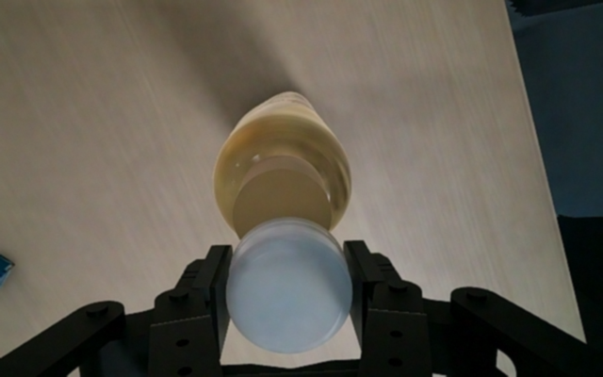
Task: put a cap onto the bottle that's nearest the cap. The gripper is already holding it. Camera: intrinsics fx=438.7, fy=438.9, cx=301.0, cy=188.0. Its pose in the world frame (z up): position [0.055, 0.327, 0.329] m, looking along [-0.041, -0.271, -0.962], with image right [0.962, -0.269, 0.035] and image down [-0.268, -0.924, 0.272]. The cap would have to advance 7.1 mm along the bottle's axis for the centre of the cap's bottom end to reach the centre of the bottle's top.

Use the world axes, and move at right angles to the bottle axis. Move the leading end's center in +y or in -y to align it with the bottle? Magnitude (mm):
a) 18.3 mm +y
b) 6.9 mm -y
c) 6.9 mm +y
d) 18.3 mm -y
a
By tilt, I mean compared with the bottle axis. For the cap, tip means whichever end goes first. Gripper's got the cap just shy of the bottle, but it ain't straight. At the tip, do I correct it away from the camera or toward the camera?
Toward
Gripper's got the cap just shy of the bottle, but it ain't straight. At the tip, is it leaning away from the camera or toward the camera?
Away
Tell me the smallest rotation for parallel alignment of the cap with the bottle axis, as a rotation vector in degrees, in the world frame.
[4, -2, 0]
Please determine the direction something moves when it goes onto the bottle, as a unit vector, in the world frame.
[0.00, 0.00, -1.00]
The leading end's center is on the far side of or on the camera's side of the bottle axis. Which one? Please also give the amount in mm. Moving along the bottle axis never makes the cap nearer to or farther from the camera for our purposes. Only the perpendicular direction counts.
far side, 18.4 mm
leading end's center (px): [288, 273]
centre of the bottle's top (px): [282, 217]
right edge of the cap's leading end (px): [346, 272]
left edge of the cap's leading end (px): [229, 273]
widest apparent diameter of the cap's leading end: 117 px
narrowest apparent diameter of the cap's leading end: 110 px
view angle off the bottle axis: 20 degrees
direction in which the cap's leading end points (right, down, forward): [-0.05, -0.19, 0.98]
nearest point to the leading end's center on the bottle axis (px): [282, 224]
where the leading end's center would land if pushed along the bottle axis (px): [288, 264]
